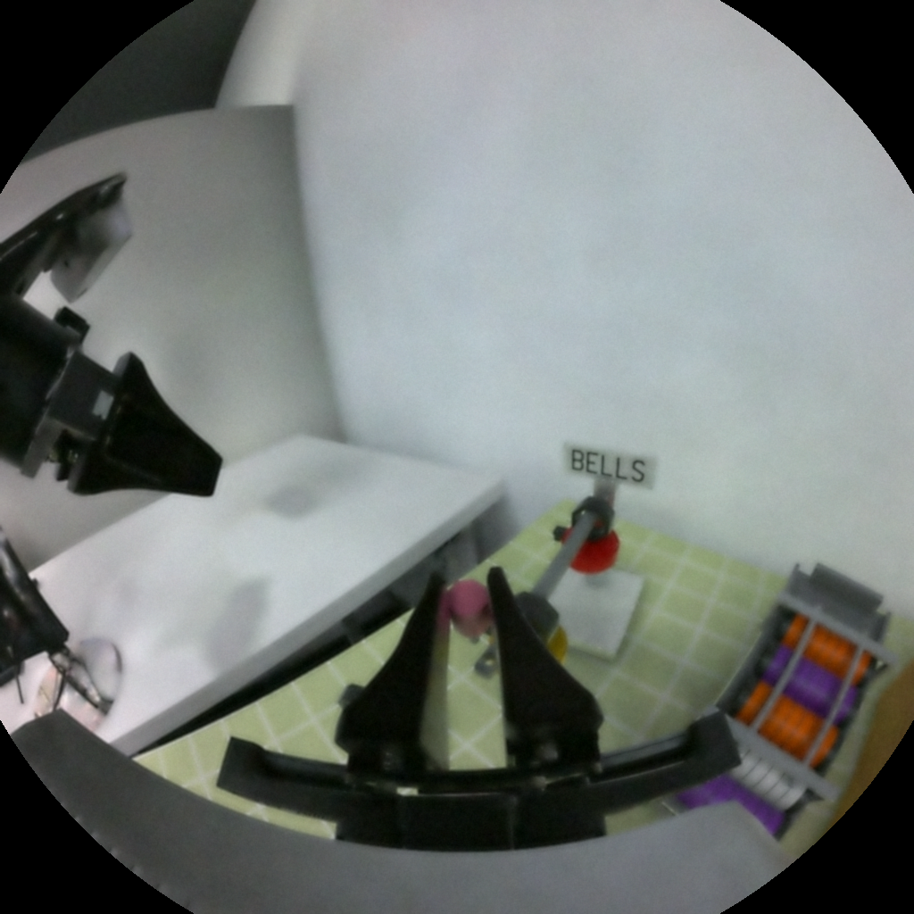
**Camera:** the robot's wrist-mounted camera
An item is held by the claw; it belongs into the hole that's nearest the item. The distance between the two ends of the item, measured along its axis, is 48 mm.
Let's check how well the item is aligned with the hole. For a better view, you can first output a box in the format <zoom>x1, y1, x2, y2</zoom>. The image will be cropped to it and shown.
<zoom>410, 570, 510, 670</zoom>
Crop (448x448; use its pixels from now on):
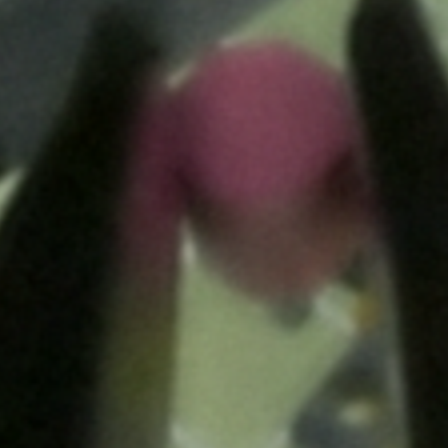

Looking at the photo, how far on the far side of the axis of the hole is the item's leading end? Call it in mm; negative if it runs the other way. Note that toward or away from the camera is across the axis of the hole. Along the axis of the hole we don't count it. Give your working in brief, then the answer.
Lower end at (293, 323), hole at (358, 396)
Gap along the axis ≈ 2.7 mm
Pushed straight in, it lands at (295, 337)
Its miss has a component of 66.9 px to the far side
Scale that way ≈ 7.51 px/mm
Offset = 66.9 / 7.51 = 8.9 mm
So: +8.9

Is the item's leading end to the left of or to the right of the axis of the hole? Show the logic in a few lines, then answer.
Lower end at (293, 323), hole at (358, 396)
Gap along the axis ≈ 2.7 mm
Pushed straight in, it lands at (295, 337)
Its miss has a component of 53.6 px left
Scale that way ≈ 9.55 px/mm
Offset = 53.6 / 9.55 = 5.6 mm
So: Left

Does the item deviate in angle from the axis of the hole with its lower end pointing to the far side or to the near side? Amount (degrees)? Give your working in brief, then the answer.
Lower end at (293, 323)
30 mm back along its center line: (273, 208)
If it were straight, that would be at (263, 142)
The difference has a component of 60.5 px to the near side
At about 7.95 px/mm, that's 60.5 / 7.95 = 7.6 mm
Its tail end leans asin(7.6 / 30) = 15° that way, so its lower end points to the far side
So: Far side, 15 degrees
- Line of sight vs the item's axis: 21 degrees
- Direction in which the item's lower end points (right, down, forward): [0.10, 0.77, 0.63]
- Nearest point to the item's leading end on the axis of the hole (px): (356, 382)
